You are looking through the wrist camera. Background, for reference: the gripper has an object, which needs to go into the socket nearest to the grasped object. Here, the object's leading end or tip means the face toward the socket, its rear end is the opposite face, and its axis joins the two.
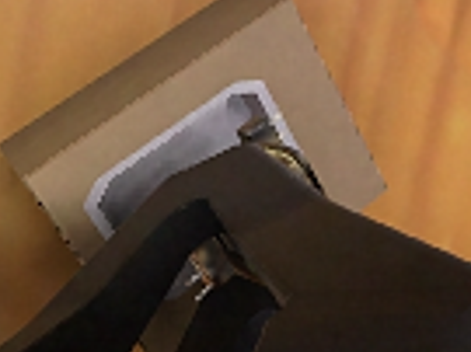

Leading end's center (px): [232, 202]
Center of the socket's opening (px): [205, 191]
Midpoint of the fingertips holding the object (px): [241, 209]
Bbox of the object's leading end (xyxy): [135, 103, 317, 305]
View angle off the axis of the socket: 28 degrees
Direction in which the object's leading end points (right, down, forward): [-0.54, -0.07, 0.84]
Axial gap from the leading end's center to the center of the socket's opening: 13.8 mm
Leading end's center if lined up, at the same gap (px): [241, 216]
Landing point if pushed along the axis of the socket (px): [197, 178]
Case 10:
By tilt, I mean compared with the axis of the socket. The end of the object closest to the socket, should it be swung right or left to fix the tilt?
It should be swung right.
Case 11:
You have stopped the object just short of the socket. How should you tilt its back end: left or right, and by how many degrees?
Left, 8°
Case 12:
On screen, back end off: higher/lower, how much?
Higher, 5°
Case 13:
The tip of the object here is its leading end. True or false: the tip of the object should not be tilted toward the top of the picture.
False
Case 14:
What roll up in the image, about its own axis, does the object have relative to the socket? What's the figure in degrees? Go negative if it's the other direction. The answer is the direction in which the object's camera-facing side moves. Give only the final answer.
-1
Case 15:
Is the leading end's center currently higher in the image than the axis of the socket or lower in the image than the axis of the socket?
Higher
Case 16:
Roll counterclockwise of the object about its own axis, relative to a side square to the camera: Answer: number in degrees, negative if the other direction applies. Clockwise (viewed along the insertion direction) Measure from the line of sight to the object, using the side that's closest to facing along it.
-35
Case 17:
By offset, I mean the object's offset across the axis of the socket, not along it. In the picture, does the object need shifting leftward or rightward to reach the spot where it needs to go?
It needs shifting rightward.
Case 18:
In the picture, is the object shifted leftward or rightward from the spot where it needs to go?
It's shifted leftward.
